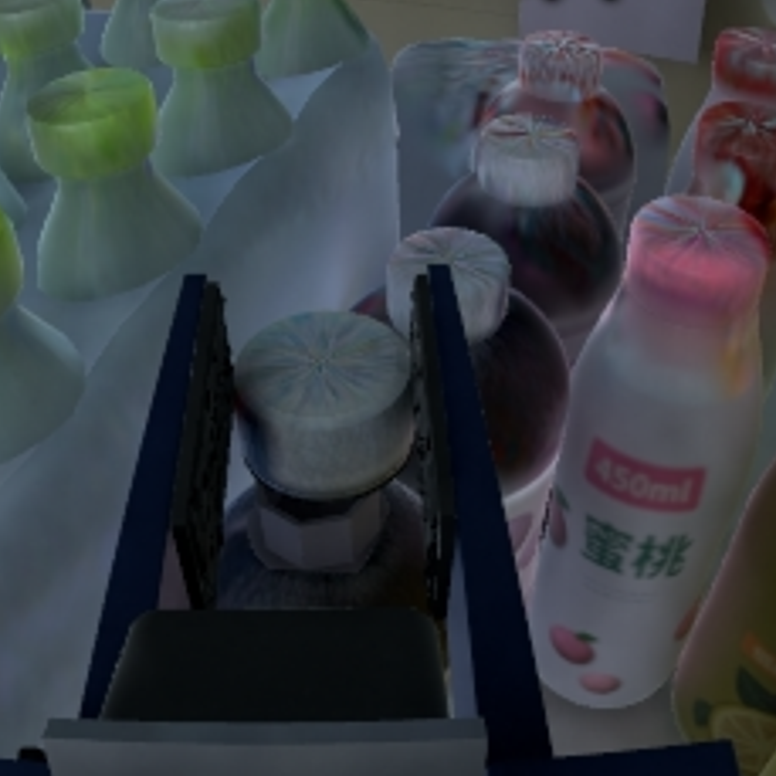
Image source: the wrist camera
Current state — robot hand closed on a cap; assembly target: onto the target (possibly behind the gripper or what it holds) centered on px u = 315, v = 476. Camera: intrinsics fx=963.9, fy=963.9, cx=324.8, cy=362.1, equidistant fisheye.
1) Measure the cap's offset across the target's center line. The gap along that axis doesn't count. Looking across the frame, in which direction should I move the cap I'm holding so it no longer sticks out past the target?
To the left.

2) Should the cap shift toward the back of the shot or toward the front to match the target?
Toward the back
